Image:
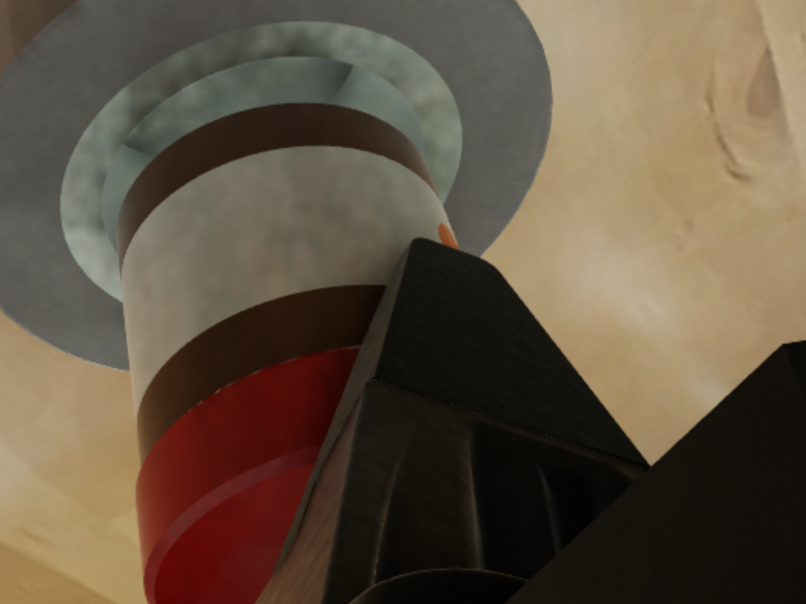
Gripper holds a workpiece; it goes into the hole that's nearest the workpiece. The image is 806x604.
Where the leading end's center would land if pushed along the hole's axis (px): (264, 186)
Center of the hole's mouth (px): (266, 187)
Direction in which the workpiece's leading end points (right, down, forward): [-0.16, -0.65, 0.74]
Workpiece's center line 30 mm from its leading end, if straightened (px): (333, 389)

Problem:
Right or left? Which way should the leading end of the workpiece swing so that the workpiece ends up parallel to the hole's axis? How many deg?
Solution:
Left, 4°

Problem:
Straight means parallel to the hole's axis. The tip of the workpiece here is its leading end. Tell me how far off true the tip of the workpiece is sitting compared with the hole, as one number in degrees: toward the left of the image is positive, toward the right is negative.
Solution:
-4°
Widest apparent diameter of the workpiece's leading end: 310 px
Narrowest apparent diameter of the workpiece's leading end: 211 px
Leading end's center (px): (274, 213)
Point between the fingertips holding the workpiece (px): (329, 378)
